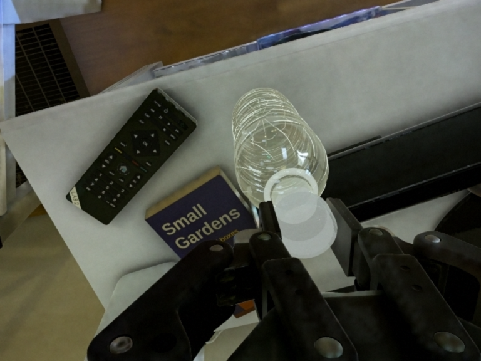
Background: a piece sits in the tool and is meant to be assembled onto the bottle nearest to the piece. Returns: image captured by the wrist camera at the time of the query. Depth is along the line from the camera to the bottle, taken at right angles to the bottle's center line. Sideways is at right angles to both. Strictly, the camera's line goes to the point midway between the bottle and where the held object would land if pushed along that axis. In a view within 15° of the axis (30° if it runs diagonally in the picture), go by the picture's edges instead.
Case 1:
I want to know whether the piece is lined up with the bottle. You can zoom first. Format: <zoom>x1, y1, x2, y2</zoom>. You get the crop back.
<zoom>230, 140, 370, 280</zoom>
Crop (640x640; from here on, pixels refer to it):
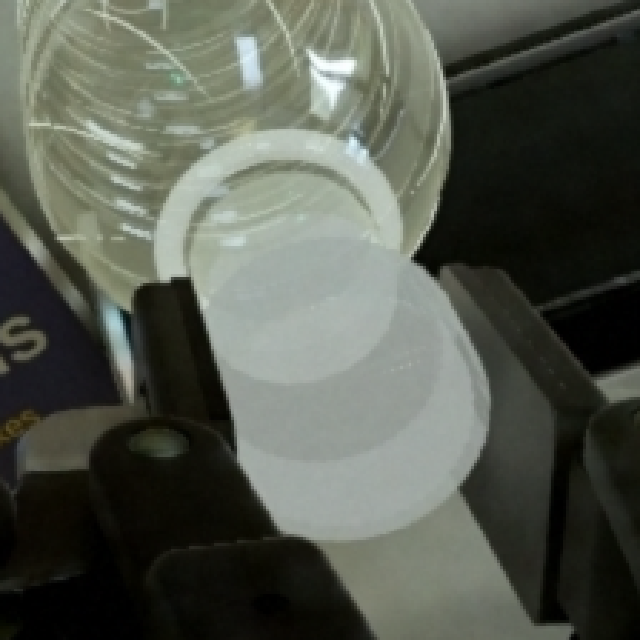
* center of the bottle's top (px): [299, 300]
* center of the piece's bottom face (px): [323, 359]
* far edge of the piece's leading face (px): [364, 467]
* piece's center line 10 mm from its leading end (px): [341, 407]
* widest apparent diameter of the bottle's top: 201 px
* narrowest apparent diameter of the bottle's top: 169 px
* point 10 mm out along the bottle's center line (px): [316, 344]
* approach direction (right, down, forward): [-0.04, -0.43, 0.90]
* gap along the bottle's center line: 20.8 mm
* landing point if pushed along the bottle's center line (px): [288, 266]
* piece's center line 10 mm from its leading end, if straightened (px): [343, 412]

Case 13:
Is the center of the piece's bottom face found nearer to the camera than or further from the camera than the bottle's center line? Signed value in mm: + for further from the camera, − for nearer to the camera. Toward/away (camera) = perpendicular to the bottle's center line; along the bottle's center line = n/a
-5.1

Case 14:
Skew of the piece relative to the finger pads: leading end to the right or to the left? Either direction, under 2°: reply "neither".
neither

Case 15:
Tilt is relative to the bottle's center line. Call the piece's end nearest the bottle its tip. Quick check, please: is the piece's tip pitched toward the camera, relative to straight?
No

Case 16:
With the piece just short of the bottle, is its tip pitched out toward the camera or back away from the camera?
Back away from the camera
